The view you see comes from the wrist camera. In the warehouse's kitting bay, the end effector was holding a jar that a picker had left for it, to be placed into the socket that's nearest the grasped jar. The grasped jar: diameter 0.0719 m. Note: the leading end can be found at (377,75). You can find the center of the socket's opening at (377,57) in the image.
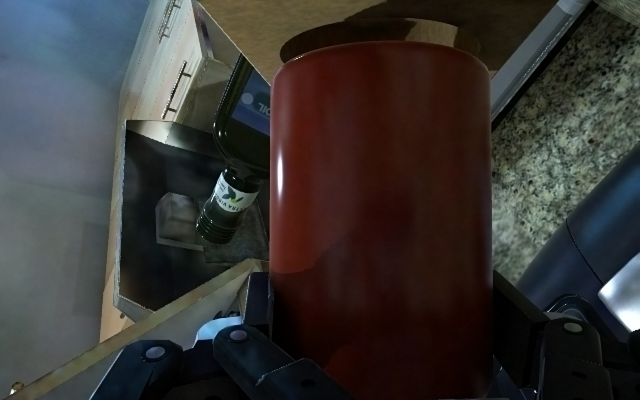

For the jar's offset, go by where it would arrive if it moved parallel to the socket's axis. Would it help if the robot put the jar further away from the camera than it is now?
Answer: Yes
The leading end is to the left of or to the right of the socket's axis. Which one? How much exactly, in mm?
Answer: 0.0 mm
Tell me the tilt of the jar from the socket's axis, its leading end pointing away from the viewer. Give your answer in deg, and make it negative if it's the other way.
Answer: +1
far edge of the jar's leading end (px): (377,99)
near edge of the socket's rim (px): (377,17)
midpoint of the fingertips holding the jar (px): (370,287)
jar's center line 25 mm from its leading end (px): (377,148)
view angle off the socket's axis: 72°
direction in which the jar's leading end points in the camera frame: [0.00, -1.00, 0.03]
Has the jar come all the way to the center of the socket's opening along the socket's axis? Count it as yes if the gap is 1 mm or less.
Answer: no
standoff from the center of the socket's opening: 11.4 mm
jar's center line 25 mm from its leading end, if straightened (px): (377,148)
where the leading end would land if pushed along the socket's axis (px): (377,41)
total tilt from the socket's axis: 1°
